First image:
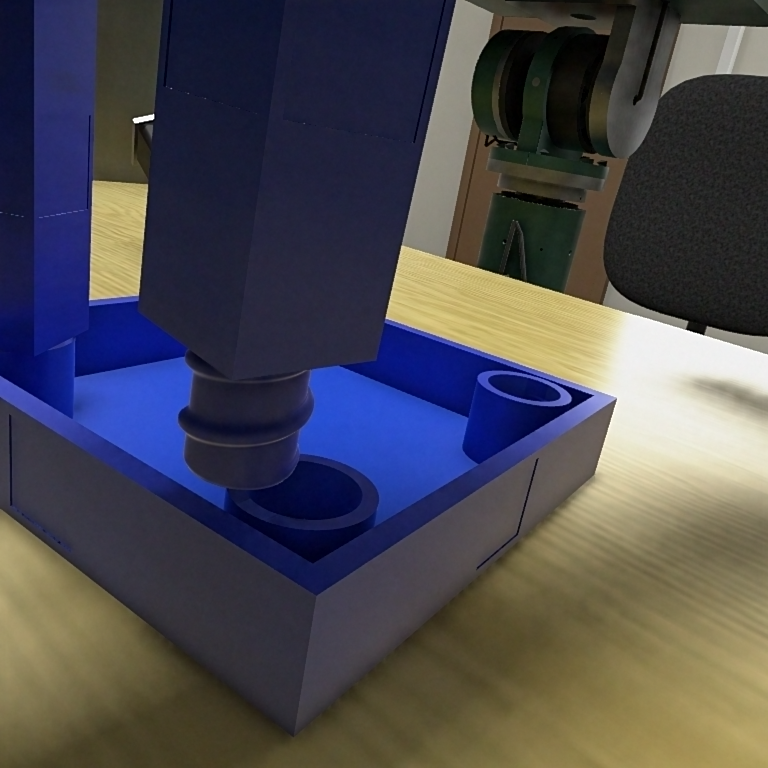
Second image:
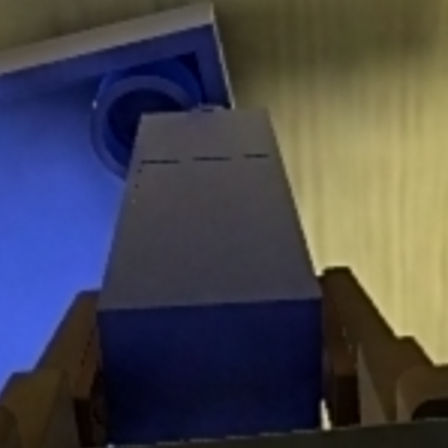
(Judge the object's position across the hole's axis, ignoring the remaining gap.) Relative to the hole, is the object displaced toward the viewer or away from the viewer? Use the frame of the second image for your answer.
Toward the viewer
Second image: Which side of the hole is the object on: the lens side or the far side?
the lens side
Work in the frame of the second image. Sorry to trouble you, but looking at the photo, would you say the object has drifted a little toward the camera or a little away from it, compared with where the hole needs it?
toward
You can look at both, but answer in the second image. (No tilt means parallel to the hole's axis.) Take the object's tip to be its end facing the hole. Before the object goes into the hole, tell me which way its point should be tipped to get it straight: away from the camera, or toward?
Toward
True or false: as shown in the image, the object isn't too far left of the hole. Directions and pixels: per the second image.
True
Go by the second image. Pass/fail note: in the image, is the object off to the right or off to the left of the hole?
Off to the right
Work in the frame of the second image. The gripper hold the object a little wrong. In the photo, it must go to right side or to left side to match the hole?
Left side
